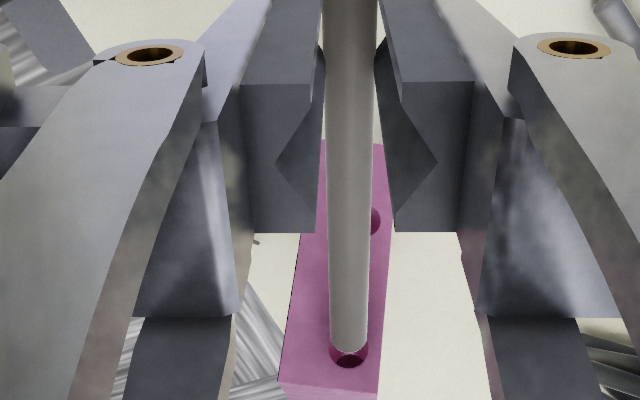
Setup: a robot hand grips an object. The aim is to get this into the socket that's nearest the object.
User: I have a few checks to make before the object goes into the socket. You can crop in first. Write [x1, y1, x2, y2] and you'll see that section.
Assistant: [260, 220, 440, 400]
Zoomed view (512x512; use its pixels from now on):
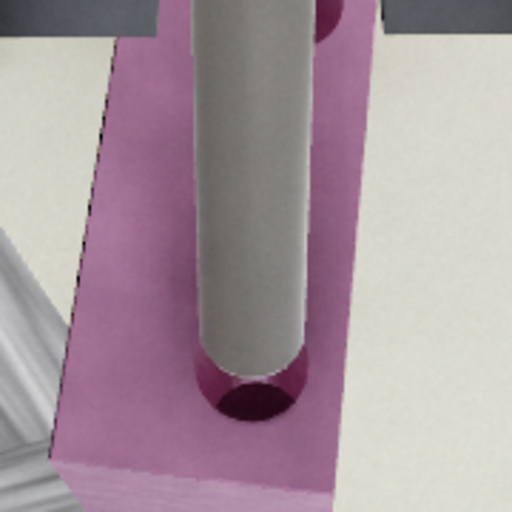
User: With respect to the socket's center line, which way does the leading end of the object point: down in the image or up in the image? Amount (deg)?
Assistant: Down, 26°
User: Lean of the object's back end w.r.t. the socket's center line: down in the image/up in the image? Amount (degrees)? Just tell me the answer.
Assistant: Up, 26°
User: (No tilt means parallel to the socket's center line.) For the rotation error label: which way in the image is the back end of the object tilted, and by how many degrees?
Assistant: Right, 2°
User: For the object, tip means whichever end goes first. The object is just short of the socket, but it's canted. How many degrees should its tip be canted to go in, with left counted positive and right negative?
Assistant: -2°
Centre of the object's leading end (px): x=251, y=343
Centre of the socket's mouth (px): x=251, y=363
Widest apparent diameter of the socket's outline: 116 px
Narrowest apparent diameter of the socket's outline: 114 px
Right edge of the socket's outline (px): x=309, y=362
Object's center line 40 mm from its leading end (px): x=252, y=57
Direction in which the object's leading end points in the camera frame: [0.03, 0.80, 0.61]
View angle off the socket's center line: 13°
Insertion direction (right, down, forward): [0.06, 0.45, 0.89]
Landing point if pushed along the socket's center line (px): x=252, y=357
